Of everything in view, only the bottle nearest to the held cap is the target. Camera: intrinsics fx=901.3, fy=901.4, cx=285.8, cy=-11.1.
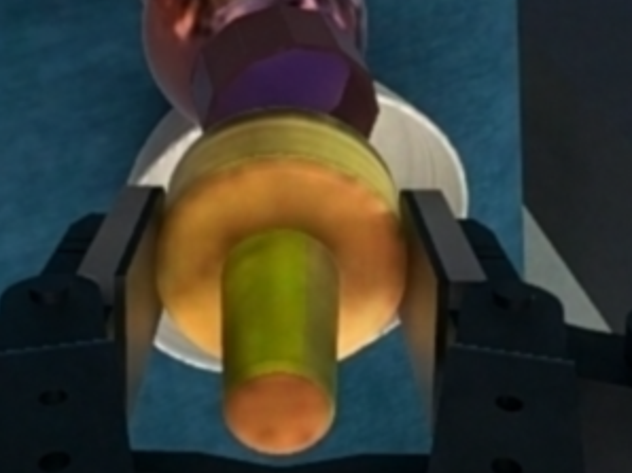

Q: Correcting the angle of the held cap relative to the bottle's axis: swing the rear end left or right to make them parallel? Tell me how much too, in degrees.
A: right, 10°
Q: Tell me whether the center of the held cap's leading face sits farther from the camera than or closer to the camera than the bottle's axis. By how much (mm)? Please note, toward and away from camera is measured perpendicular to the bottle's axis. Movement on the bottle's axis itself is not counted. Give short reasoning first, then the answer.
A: Leading end at (281, 205), bottle at (292, 121)
Gap along the axis ≈ 17.5 mm
Pushed straight on, it lands at (261, 146)
Its miss has a component of 12.8 px farther from the camera
Scale that way ≈ 4.08 px/mm
Offset = 12.8 / 4.08 = 3.1 mm
Answer: farther, 3.1 mm
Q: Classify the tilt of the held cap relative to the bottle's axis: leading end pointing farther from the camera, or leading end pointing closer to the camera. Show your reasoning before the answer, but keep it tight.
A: Leading end at (281, 205)
30 mm back along its center line: (279, 320)
If it were straight, that would be at (326, 337)
The difference has a component of 26.8 px closer to the camera
At about 4.64 px/mm, that's 26.8 / 4.64 = 5.8 mm
Its rear end leans asin(5.8 / 30) = 11° that way, so its leading end points farther from the camera
Answer: farther
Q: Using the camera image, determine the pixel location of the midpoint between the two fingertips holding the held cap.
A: (281, 255)
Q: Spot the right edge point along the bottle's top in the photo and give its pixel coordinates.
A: (376, 88)
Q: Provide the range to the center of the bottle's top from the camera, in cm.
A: 17.6 cm
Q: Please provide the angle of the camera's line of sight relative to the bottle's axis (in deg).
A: 38°
